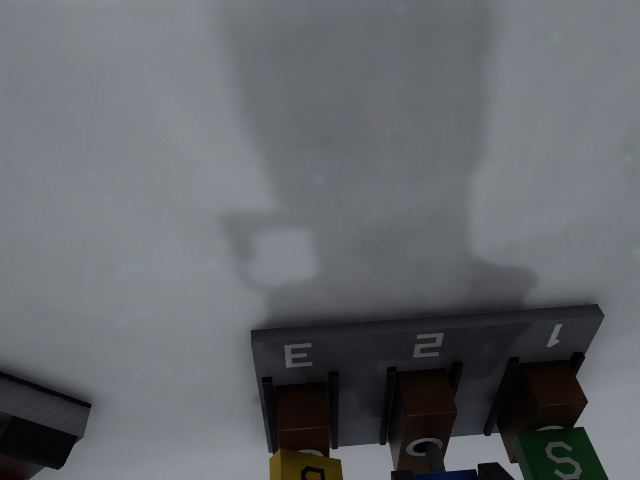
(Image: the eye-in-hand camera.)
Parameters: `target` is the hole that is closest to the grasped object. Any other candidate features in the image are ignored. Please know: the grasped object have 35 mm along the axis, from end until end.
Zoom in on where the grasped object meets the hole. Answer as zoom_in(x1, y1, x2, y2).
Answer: zoom_in(390, 380, 490, 480)
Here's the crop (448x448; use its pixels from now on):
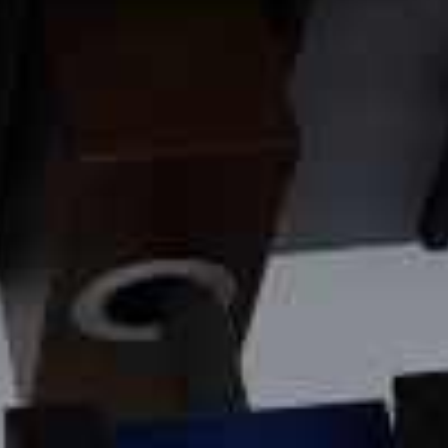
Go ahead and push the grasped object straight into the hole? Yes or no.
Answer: No. Tilt the grasped object's rear end 8° toward the viewer, pivoting on its leading end. Move the grasped object 2.8 mm to the left and 1.8 mm away from the viewer. Then slide it straight in.
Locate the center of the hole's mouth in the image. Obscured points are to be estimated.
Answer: [154, 301]
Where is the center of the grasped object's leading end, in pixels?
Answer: [186, 291]
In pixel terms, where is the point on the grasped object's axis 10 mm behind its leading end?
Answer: [213, 416]
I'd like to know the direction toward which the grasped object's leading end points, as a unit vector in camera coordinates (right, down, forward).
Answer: [-0.08, -0.76, 0.64]
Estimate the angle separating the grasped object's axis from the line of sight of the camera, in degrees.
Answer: 72
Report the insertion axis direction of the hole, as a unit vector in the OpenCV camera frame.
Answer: [-0.08, -0.67, 0.74]
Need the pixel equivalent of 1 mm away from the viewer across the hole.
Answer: 5.5
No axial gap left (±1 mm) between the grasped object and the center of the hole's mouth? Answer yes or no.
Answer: Yes
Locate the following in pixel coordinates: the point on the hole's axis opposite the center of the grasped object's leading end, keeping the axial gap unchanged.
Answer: [156, 308]
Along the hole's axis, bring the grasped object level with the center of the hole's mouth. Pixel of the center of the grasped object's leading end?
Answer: [185, 284]
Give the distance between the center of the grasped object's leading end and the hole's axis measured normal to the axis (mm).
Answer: 3.3
